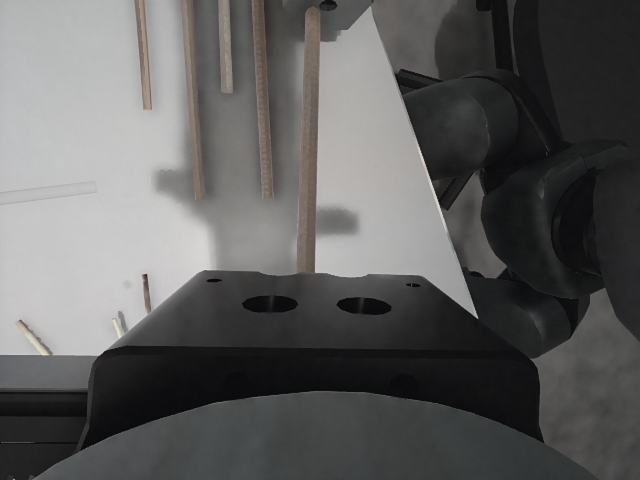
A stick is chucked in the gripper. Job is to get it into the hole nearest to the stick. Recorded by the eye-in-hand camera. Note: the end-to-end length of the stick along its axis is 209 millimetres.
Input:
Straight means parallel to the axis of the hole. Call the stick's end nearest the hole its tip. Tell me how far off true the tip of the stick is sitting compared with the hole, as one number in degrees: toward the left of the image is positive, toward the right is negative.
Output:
-3.5°

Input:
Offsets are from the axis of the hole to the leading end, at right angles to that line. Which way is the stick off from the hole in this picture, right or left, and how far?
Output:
Left, 7.7 mm

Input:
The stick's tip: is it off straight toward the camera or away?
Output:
Away, by 13.2°.

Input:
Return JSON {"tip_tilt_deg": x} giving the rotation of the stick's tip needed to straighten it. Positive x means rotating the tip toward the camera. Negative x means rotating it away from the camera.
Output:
{"tip_tilt_deg": 13.2}

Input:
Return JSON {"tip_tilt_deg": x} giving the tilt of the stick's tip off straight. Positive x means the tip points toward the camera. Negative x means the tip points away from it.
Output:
{"tip_tilt_deg": -13.2}
